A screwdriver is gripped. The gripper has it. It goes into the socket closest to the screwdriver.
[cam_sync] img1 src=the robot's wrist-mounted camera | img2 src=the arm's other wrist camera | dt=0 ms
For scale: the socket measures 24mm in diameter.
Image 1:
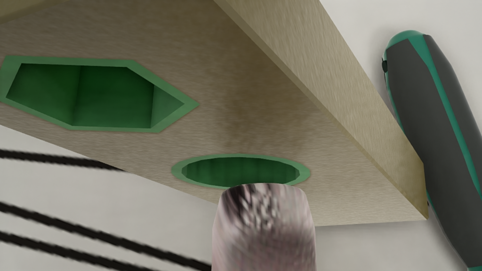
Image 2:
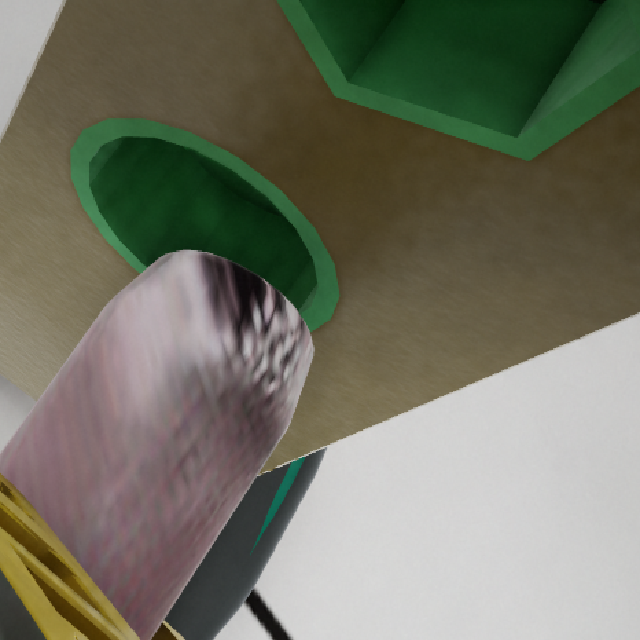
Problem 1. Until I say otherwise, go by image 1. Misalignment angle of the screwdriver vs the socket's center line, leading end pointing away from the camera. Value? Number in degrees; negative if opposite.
-1
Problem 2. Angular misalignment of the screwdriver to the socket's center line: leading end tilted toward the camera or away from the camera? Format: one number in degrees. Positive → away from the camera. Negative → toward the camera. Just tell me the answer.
-1
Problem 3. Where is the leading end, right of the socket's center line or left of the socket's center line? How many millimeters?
Right, 4.5 mm
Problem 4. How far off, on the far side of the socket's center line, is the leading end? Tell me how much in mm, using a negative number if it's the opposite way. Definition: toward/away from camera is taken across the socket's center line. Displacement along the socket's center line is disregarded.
-5.1
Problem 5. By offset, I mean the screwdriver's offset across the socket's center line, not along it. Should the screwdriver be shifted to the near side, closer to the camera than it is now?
No
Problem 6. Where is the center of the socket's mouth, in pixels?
(240, 174)
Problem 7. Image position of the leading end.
(263, 186)
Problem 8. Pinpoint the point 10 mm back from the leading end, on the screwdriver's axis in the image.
(263, 238)
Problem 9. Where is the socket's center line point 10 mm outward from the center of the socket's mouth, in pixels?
(239, 223)
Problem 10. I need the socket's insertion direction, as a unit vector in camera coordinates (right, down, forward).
[0.02, -0.94, 0.33]
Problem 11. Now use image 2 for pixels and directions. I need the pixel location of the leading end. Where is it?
(243, 297)
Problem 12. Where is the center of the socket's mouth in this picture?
(198, 233)
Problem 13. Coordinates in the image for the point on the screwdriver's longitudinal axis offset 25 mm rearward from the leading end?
(89, 522)
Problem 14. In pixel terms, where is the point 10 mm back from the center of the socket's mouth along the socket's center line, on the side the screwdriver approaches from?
(140, 316)
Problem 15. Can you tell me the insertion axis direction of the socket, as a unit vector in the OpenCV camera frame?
[0.56, -0.78, 0.27]
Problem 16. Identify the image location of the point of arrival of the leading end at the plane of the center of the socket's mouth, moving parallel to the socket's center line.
(263, 266)
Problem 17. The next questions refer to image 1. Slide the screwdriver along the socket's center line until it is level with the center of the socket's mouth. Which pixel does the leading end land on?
(263, 167)
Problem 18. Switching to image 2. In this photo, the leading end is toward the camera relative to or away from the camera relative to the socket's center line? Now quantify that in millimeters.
Toward, 1.8 mm
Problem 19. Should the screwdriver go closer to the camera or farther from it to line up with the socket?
Farther
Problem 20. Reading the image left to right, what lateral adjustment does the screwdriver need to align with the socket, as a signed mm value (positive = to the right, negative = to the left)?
-6.5 mm
